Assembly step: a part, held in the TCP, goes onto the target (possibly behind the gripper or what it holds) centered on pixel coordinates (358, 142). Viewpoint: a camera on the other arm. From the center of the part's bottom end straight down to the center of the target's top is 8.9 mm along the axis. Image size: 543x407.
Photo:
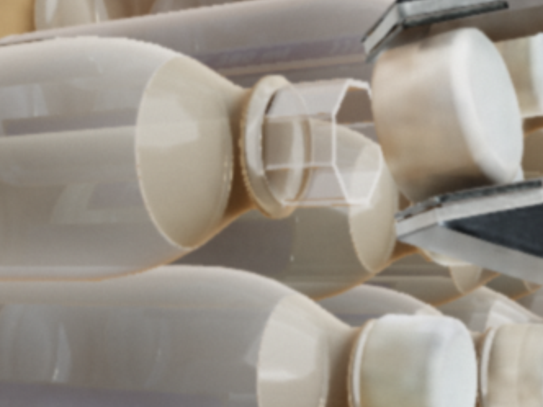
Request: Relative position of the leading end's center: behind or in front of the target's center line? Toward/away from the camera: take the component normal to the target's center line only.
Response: Behind
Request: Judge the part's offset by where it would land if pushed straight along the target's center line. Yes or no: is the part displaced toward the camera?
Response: No
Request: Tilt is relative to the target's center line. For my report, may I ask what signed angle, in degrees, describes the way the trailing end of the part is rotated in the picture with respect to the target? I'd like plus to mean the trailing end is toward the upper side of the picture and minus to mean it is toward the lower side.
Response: +11°
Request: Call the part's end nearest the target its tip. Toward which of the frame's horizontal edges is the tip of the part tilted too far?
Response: Toward the bottom edge
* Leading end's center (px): [406, 129]
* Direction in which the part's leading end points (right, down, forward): [-0.77, 0.17, 0.62]
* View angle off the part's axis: 70°
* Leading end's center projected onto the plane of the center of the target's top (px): [364, 132]
